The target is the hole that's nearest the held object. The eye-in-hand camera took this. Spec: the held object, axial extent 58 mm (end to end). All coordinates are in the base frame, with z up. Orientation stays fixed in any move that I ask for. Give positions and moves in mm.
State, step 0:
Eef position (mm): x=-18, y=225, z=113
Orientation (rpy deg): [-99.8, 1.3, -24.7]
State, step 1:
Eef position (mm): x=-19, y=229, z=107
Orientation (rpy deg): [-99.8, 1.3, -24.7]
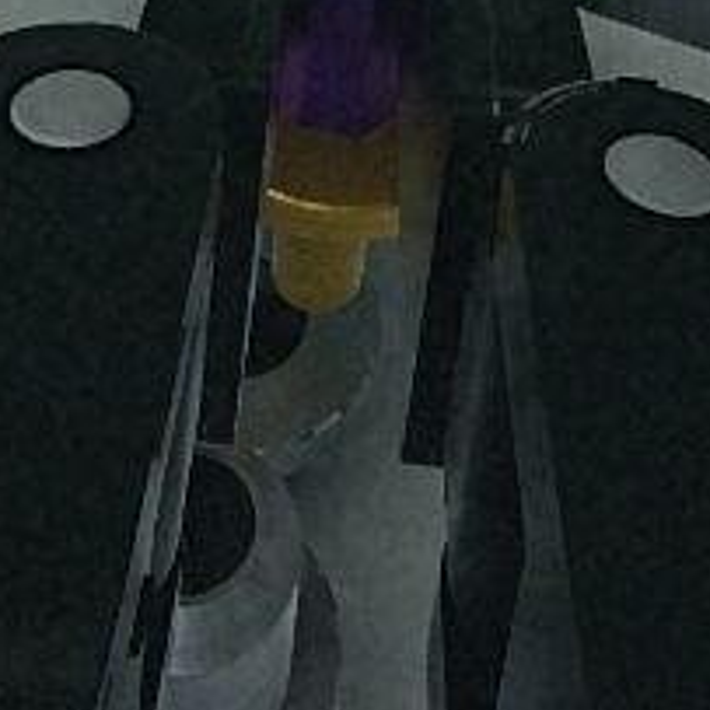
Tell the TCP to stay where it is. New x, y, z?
x=-19, y=229, z=107
